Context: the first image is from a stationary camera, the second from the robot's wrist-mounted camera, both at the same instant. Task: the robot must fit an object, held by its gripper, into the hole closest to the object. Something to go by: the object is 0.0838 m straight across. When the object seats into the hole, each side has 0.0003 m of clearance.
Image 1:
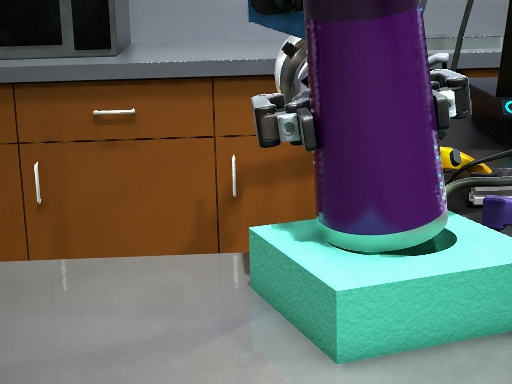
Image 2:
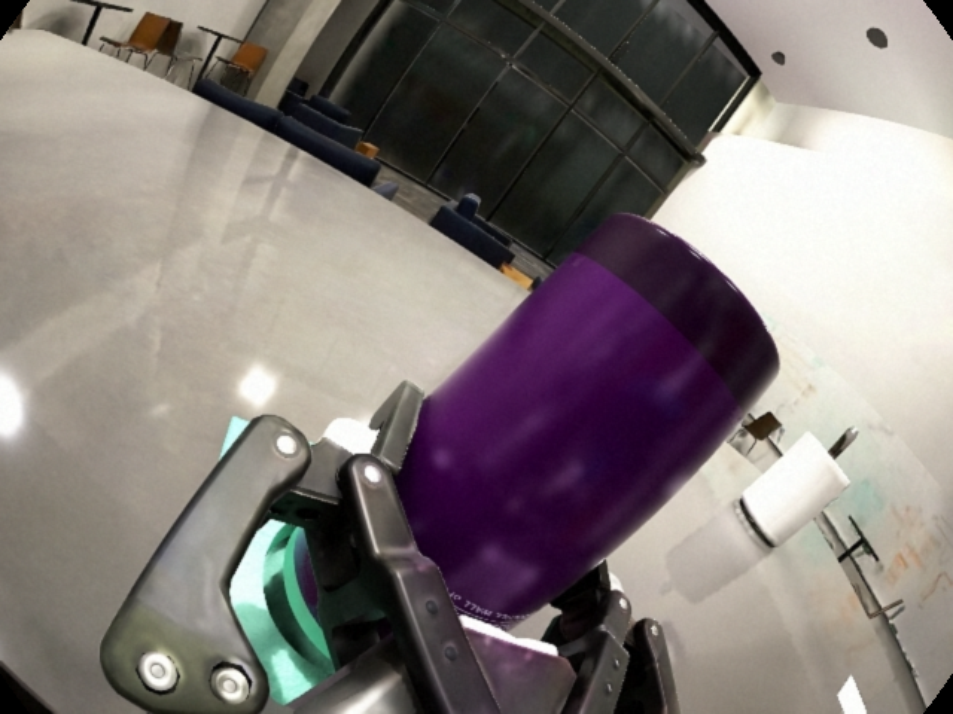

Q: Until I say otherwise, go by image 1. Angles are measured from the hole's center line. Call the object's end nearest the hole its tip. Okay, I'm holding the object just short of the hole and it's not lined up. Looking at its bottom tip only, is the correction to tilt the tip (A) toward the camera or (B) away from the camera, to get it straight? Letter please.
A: A
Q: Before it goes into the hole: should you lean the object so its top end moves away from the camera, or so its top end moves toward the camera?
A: away
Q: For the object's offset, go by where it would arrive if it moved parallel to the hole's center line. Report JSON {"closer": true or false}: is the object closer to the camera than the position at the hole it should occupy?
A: {"closer": false}
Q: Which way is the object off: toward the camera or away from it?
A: Away from the camera, 1.7 mm.
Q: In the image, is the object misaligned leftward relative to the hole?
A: Yes
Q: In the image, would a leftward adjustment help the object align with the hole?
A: No
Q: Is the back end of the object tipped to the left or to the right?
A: left
